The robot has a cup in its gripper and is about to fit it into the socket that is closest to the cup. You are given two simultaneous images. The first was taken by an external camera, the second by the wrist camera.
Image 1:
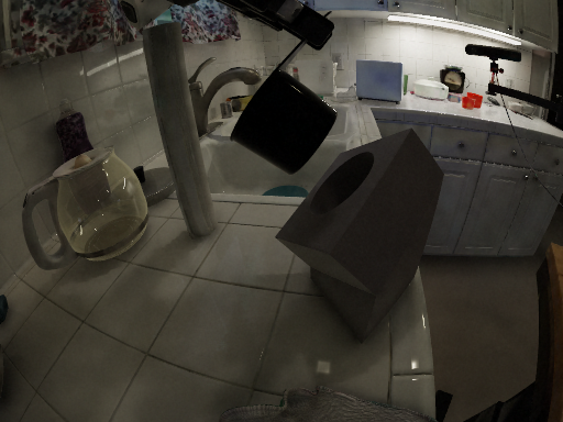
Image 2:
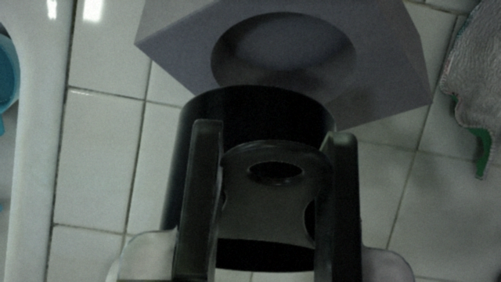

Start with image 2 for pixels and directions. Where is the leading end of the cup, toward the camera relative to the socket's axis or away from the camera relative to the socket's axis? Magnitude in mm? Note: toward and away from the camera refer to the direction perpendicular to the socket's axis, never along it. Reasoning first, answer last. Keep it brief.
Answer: Image 2: leading end at [257, 121], socket at [283, 68]
Image 1: leading end at [314, 143], socket at [340, 182]
Let g be the gap along the axis, d the offset away from image 2's camera, and s the offset to the right in image 2
s ≈ -11.2 mm
In image 2 it looks 24.2 mm out along the axis: 0.74 g + 0.67 d + 0.02 s = 24.2
In image 1 it looks 7.5 mm across the axis (right is positive): -0.99 d - 0.14 s = 7.5
Solving: g = 38.4 mm, d = -6.0 mm
So: toward, 6.0 mm

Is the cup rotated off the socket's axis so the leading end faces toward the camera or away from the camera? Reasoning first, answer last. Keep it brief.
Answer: If it were straight, the cup would be seen about 55° from end-on
It's seen about 63° from end-on
Its back end leans 63 - 55 = 8° away from the camera, so its leading end points toward the camera
So: toward
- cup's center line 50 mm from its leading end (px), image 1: [266, 110]
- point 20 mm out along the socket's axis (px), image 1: [324, 166]
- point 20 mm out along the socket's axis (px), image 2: [282, 99]
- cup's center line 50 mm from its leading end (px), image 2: [249, 230]
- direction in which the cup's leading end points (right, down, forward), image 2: [0.07, -0.91, 0.41]
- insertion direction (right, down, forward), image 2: [0.06, -0.84, 0.54]
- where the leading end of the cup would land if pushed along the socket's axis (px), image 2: [261, 59]
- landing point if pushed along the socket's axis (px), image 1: [343, 173]
